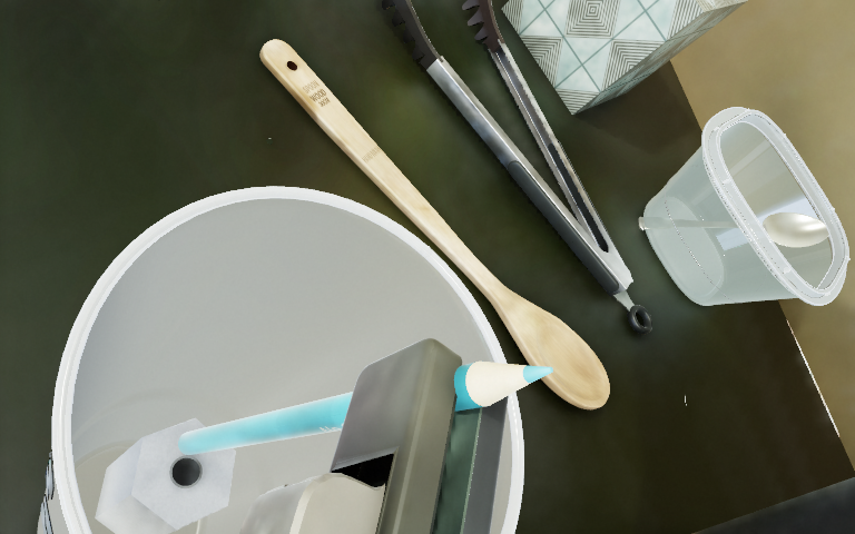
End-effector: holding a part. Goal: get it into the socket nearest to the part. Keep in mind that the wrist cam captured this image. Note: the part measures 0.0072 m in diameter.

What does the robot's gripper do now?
Swing the part's tail end 4° left and 7° toward the top of the picture, pivoting on its leading end. Move the part 0.005 m right and 0.005 m toward the bottom of the picture. Then push it straight in.
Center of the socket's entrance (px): (186, 471)
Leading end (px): (188, 443)
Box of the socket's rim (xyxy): [172, 457, 199, 486]
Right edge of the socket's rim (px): (199, 473)
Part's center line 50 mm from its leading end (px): (255, 429)
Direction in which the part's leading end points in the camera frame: [-0.61, 0.27, 0.75]
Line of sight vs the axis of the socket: 18°
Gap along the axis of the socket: 0.017 m
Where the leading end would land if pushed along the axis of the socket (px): (173, 454)
